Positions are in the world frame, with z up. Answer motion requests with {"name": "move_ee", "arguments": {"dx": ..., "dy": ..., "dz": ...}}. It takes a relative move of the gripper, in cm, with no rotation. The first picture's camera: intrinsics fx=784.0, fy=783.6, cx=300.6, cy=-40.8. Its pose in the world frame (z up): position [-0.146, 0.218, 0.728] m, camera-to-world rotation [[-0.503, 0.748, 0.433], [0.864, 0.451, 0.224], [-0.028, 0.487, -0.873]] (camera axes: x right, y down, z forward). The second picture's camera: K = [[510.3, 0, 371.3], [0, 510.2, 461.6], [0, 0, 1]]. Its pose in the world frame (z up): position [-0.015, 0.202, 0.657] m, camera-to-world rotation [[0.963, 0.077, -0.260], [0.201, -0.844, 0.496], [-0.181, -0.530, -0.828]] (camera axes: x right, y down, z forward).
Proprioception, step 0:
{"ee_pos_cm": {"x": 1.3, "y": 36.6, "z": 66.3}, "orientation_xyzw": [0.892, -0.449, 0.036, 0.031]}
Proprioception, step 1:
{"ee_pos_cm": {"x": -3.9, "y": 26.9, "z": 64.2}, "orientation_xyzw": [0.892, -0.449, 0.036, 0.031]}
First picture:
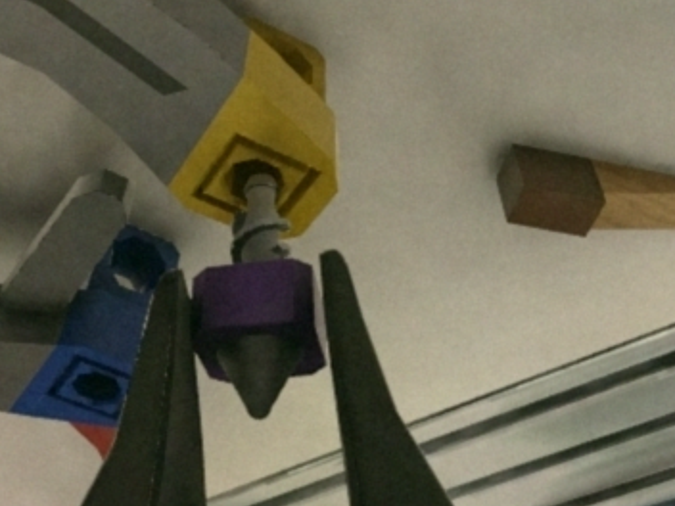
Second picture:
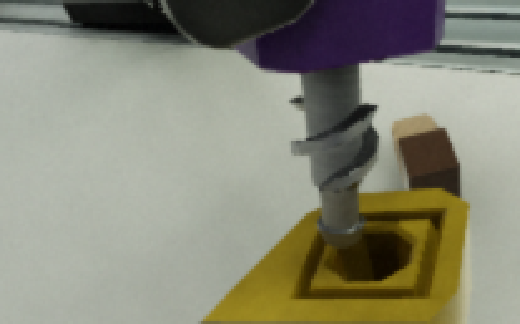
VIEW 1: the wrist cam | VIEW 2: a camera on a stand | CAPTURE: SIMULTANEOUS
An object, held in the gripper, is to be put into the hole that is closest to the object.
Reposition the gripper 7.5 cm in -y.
{"name": "move_ee", "arguments": {"dx": 0.0, "dy": -7.5, "dz": 0.0}}
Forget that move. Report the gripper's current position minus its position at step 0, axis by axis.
{"x": -5.2, "y": -9.7, "z": -2.1}
